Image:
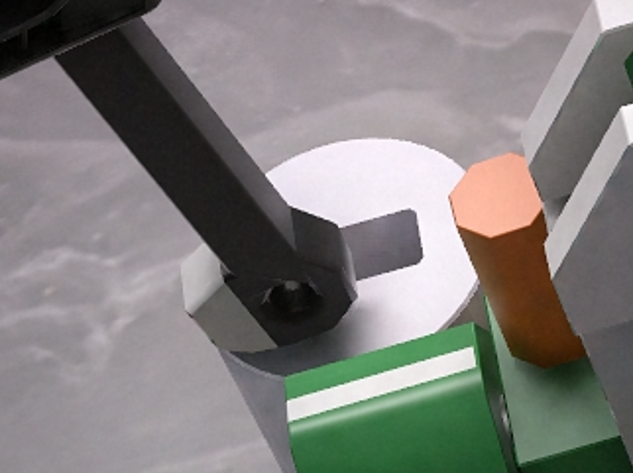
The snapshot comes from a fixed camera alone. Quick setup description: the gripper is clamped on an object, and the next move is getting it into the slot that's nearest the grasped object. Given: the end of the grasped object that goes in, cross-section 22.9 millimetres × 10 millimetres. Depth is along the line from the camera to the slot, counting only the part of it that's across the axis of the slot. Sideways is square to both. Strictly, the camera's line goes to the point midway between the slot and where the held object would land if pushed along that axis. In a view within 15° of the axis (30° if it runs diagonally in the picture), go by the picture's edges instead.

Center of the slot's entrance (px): [341, 256]
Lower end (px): [302, 316]
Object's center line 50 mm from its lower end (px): [138, 113]
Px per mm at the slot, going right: 6.9
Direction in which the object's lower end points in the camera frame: [0.43, 0.54, 0.72]
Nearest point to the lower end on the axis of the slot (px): [338, 248]
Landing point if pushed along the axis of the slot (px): [306, 323]

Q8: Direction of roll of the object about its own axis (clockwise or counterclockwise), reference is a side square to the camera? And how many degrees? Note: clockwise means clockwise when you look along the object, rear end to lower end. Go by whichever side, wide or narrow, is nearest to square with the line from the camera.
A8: Clockwise, 23°

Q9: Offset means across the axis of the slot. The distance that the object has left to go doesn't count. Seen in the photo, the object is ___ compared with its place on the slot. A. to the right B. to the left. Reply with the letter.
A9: B

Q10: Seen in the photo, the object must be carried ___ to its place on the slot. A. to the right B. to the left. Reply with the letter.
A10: A

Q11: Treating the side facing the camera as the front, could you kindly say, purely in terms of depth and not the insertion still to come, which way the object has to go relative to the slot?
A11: Toward the back

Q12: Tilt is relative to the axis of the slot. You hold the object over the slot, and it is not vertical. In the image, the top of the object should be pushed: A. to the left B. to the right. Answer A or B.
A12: B

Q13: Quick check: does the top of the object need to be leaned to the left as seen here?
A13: No.
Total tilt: 9°
